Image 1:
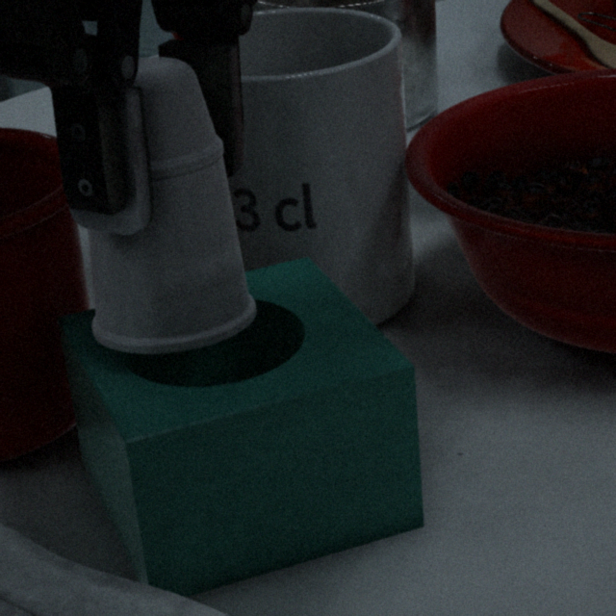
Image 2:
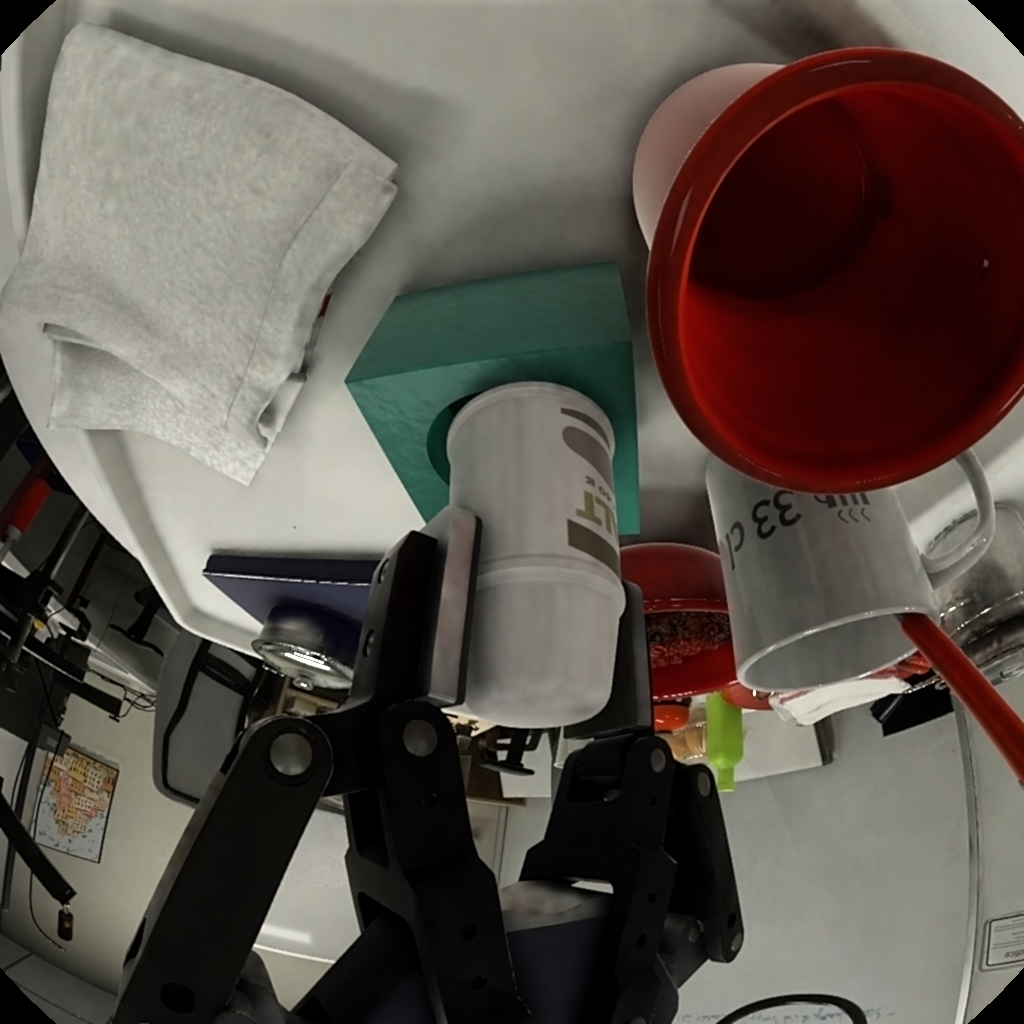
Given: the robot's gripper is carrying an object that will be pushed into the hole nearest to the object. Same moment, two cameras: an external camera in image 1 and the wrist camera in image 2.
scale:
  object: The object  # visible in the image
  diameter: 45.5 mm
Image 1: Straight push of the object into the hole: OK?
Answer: Not yet. Swing the object's back end 6° toward the camera, pivoting on its leading end. Shift the object 9.6 mm right and 5.6 mm toward the camera. Then slide it straight in.
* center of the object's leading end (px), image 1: (175,321)
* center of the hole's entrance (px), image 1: (212,340)
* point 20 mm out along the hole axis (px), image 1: (204,275)
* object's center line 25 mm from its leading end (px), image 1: (163,236)
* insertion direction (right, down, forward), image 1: [0.08, 0.89, 0.45]
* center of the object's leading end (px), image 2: (530,446)
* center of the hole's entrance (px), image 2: (511,457)
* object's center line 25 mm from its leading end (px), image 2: (532,520)
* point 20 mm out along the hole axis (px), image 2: (503,511)
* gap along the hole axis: 4.3 mm
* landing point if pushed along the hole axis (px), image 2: (531,436)
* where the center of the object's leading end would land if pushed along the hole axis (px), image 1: (176,335)

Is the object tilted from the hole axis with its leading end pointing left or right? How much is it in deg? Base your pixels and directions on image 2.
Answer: left, 6°
